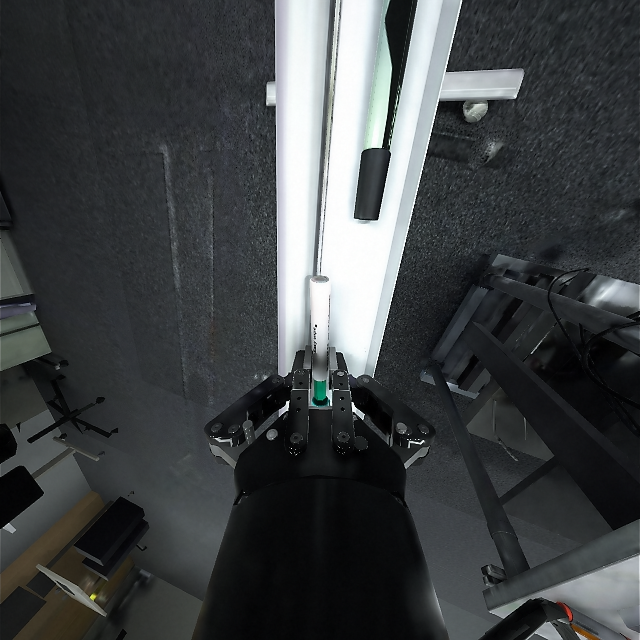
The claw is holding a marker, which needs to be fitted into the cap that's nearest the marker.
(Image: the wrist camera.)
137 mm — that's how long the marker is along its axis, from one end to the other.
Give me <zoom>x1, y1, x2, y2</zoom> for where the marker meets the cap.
<zoom>280, 350, 380, 450</zoom>
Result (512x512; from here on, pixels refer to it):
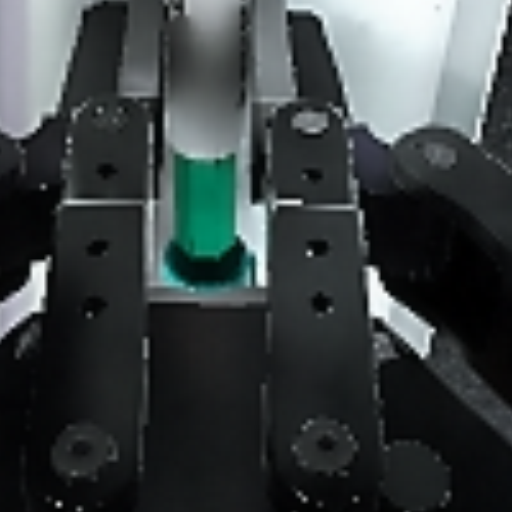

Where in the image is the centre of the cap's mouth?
(206, 256)

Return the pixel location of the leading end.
(205, 231)

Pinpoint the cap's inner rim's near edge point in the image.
(206, 284)

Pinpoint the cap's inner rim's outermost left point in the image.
(170, 256)

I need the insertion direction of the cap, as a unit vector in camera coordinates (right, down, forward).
[0.00, 0.92, 0.40]

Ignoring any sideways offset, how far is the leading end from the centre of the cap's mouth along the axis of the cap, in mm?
3.0 mm

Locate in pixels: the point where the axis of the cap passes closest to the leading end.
(206, 245)

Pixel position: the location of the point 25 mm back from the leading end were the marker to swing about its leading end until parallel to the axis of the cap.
(206, 139)

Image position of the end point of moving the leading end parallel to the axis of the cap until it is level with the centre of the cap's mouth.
(205, 242)

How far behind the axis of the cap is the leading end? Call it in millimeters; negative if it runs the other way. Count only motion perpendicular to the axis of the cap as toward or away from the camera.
+4.0

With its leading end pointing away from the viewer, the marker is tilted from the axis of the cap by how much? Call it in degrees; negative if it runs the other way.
+9.0

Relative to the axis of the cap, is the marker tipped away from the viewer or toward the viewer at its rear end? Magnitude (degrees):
9.0° toward
